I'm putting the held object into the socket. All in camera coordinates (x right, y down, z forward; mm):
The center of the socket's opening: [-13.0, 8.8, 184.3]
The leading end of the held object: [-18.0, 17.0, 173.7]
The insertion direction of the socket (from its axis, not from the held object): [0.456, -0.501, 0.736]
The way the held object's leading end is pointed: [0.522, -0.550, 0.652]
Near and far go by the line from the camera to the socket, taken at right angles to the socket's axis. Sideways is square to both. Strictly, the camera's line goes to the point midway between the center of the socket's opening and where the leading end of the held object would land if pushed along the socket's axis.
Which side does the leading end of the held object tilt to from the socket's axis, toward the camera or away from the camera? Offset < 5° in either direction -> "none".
toward
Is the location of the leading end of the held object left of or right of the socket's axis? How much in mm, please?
right, 1.8 mm
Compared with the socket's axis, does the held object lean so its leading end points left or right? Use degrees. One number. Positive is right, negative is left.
1
